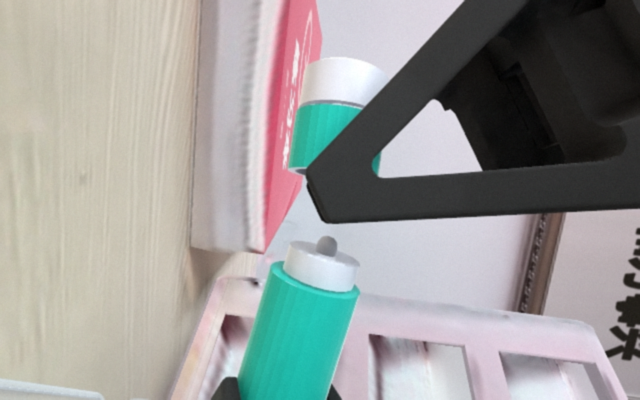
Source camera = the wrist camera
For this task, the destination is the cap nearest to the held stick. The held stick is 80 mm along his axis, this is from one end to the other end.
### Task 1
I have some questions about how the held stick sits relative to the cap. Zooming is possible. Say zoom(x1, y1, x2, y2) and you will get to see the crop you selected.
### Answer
zoom(180, 80, 500, 400)
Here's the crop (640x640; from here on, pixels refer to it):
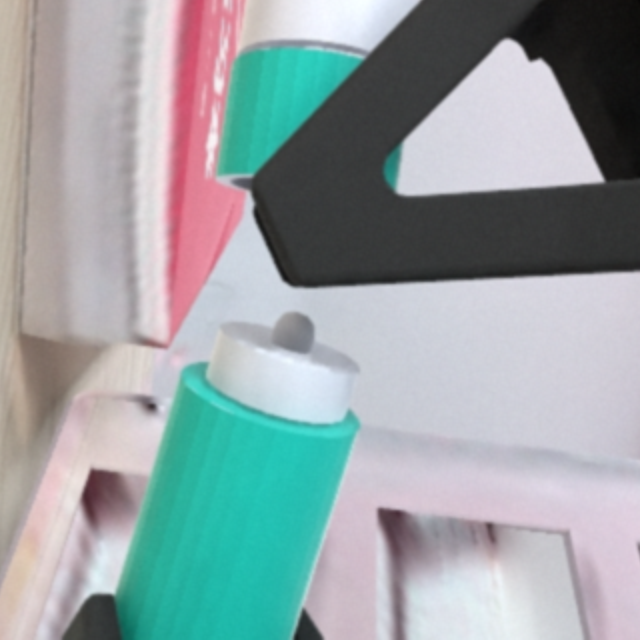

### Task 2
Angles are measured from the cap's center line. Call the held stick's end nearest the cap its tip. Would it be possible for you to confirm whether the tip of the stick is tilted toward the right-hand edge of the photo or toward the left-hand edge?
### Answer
It is tilted toward the right-hand edge.

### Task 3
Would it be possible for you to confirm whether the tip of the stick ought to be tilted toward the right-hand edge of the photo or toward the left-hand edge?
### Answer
It ought to be tilted toward the left-hand edge.

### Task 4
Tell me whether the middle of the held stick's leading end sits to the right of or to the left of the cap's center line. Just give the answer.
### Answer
Right

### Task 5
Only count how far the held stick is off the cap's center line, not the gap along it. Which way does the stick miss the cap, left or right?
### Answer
right

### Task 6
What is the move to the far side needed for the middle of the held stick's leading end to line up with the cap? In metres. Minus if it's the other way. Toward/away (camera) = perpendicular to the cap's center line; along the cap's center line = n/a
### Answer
0.0022

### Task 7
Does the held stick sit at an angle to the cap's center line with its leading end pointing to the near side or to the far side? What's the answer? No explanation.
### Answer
Near side

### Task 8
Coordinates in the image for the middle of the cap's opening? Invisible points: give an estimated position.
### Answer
[305, 191]

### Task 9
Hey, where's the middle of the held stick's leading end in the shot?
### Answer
[300, 312]

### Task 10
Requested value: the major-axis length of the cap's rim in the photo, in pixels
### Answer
152

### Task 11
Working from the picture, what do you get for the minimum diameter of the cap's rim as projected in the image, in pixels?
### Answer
20

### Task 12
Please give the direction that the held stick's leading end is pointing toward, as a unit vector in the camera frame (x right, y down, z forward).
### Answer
[0.29, -0.95, -0.07]

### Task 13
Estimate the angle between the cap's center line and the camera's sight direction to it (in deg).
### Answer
83

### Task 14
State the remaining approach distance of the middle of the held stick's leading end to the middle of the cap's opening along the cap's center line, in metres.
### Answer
0.0166 m

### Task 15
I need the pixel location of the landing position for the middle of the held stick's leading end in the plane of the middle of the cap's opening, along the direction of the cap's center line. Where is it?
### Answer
[316, 191]

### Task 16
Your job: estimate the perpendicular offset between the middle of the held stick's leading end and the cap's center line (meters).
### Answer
0.0027

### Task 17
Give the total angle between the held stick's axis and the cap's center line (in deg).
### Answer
11
